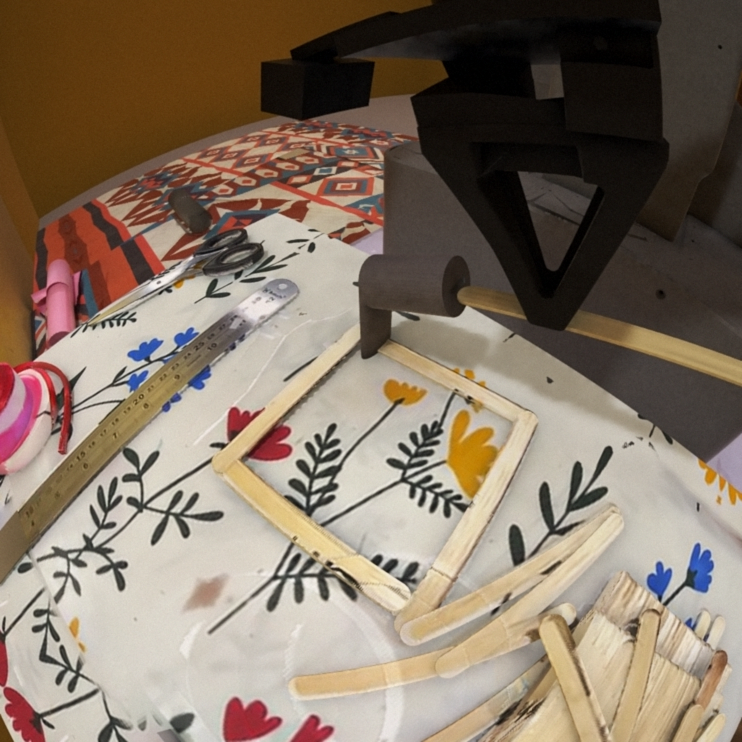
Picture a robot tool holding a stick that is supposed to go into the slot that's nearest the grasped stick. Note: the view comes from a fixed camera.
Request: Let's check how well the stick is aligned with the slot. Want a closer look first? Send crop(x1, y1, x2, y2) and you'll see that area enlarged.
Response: crop(420, 250, 520, 350)
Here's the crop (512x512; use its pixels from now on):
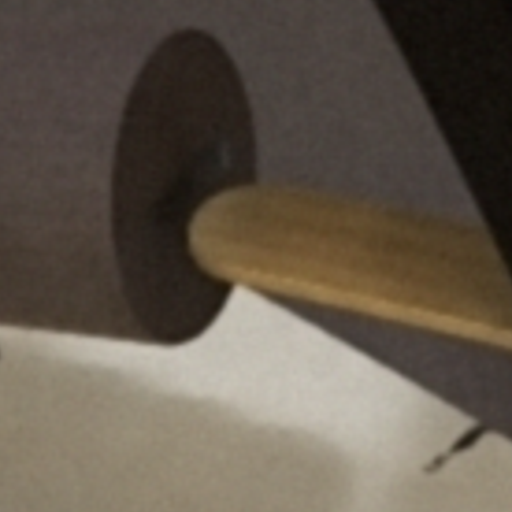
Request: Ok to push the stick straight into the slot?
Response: Not yet. Swing the stick's rear end 6° up in the image and 3° closer to the camera, pivoting on its leading end. Twist it 7° clockwise, as seen from its rear end. Shift the stick 0.0026 m up in the image and 0.0013 m farther from the camera. Then push it straight in.
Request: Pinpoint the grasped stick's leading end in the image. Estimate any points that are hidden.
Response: [196, 219]
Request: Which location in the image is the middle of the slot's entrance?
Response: [189, 187]
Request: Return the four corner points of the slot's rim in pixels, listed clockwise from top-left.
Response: [218, 141], [222, 167], [158, 235], [153, 208]
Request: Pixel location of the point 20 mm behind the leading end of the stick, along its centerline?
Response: [421, 268]
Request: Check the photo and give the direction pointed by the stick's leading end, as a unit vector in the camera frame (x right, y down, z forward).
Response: [-0.79, -0.28, 0.55]
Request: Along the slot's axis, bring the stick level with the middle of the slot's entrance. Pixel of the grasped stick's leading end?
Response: [179, 218]
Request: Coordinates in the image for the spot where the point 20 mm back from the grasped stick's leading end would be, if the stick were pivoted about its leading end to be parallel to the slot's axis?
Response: [420, 242]
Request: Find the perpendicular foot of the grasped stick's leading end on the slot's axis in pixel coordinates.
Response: [205, 188]
